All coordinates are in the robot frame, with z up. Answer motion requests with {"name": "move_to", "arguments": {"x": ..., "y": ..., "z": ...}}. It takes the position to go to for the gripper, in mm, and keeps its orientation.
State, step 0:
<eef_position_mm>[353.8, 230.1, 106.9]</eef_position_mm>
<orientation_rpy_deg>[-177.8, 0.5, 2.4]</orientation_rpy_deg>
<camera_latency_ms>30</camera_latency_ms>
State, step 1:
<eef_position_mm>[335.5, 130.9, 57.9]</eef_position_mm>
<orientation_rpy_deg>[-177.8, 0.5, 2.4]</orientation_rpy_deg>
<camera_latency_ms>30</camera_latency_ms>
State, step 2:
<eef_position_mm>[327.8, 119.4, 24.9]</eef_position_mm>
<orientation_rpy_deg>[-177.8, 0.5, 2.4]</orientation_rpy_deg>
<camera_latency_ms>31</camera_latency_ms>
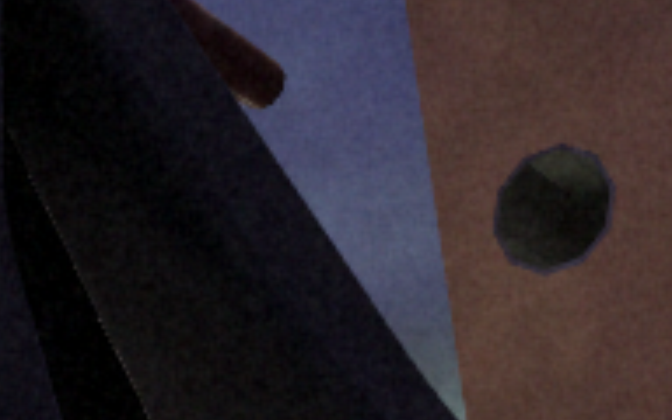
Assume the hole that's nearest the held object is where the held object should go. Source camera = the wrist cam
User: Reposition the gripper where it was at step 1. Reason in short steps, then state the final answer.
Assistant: Now at [327.8, 119.4, 24.9]
Move by [7.7, 11.5, 33.0]
x: 327.8 + 7.7 = 335.5
y: 119.4 + 11.5 = 130.9
z: 24.9 + 33.0 = 57.9
Answer: {"name": "move_to", "arguments": {"x": 335.5, "y": 130.9, "z": 57.9}}

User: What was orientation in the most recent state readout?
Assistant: [-177.8, 0.5, 2.4]
